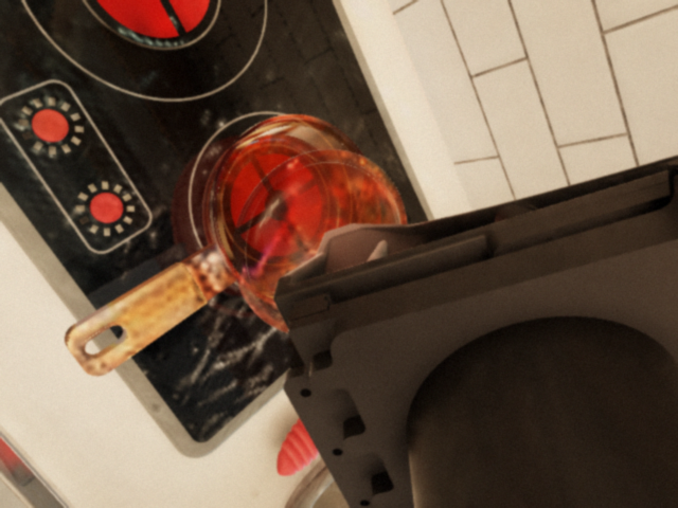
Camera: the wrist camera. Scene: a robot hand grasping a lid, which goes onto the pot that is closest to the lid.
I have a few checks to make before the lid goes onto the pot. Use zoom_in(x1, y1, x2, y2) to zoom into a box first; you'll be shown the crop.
zoom_in(130, 50, 530, 450)
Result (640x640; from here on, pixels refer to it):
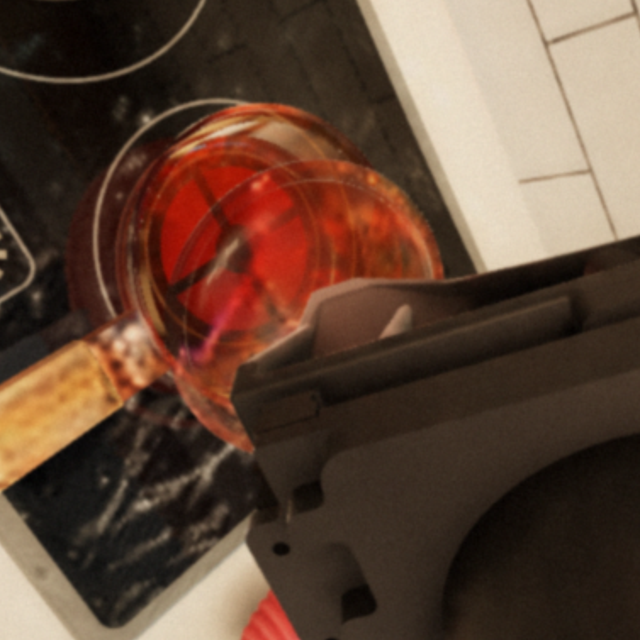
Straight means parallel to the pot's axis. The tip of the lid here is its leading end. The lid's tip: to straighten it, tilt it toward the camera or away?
Toward, by 7°.
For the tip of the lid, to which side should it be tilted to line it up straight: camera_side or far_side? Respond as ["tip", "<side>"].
["tip", "camera_side"]
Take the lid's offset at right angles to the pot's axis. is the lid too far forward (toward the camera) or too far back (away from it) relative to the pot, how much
too far back, 1.7 mm
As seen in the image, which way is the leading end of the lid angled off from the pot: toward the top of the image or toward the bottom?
top
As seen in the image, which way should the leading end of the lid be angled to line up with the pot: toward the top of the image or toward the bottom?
bottom
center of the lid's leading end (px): [313, 313]
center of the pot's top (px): [279, 260]
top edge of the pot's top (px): [273, 110]
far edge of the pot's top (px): [395, 259]
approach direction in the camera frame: [-0.57, -0.02, 0.82]
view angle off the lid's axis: 30 deg
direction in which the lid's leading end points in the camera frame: [-0.46, -0.26, 0.85]
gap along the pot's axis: 14.4 mm
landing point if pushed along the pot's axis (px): [286, 313]
